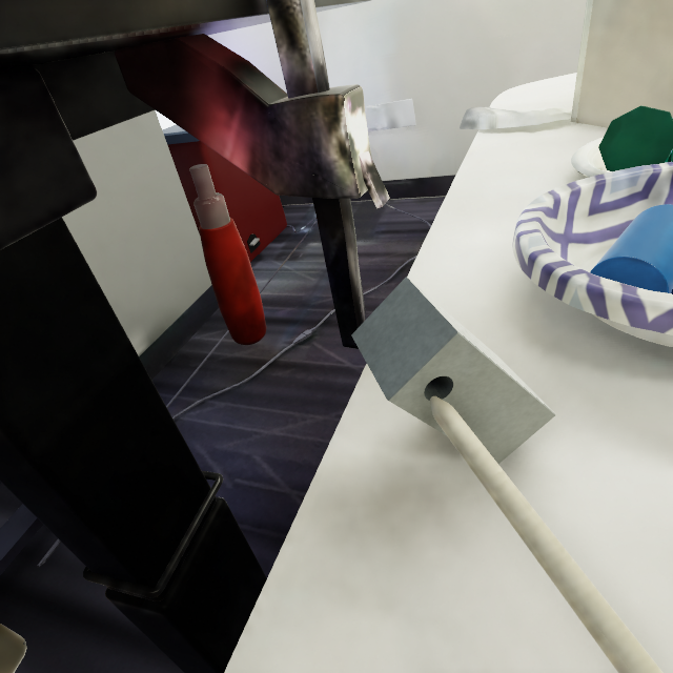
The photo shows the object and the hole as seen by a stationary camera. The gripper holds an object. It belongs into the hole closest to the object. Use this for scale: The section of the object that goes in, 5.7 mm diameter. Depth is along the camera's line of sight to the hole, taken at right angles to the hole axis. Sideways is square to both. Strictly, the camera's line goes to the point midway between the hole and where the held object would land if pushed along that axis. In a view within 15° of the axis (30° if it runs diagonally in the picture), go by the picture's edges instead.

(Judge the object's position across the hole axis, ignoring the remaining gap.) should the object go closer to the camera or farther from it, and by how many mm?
closer to the camera, 1.2 mm
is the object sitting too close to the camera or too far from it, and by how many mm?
too far from the camera, 1.2 mm
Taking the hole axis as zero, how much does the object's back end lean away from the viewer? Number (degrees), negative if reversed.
7
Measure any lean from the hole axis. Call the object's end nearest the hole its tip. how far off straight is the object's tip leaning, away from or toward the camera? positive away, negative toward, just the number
-7°
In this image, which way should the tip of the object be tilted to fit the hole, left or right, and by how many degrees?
Right, 2 degrees
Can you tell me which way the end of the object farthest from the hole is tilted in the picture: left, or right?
Right
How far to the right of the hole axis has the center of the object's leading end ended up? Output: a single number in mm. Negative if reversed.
-2.7
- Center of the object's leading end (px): [433, 398]
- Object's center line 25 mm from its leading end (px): [490, 474]
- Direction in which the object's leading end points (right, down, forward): [-0.36, -0.58, 0.73]
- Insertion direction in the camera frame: [-0.26, -0.53, 0.81]
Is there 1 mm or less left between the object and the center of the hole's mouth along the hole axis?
Yes
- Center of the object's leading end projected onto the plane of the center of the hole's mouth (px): [432, 397]
